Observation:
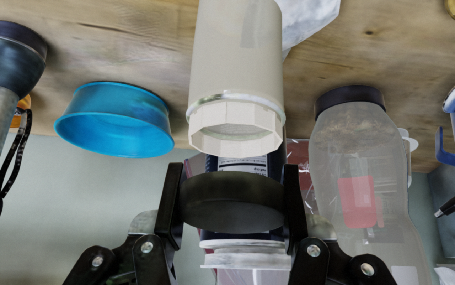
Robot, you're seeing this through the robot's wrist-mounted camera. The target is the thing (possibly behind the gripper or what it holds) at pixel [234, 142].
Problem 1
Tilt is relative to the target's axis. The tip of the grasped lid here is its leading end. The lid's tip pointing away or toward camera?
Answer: away
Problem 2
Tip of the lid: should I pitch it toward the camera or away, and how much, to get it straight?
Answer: Toward, 9°
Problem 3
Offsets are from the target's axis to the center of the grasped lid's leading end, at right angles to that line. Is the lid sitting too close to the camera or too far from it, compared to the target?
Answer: Too far
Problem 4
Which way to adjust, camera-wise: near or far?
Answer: Near.
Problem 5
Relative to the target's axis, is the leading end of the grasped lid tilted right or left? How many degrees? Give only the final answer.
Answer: 0°
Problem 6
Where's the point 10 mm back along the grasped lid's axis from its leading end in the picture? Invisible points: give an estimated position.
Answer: (232, 212)
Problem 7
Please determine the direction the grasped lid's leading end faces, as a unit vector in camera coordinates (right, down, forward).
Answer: [0.03, -0.86, 0.52]
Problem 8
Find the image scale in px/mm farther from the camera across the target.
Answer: 0.8
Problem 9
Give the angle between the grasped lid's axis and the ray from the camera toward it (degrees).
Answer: 68°
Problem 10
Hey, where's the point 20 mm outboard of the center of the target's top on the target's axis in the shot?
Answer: (233, 183)
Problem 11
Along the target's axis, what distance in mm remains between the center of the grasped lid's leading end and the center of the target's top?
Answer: 21.5 mm
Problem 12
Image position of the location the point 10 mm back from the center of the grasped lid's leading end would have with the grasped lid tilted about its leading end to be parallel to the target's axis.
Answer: (232, 213)
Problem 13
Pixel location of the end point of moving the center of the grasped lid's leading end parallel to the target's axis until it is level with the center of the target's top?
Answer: (234, 151)
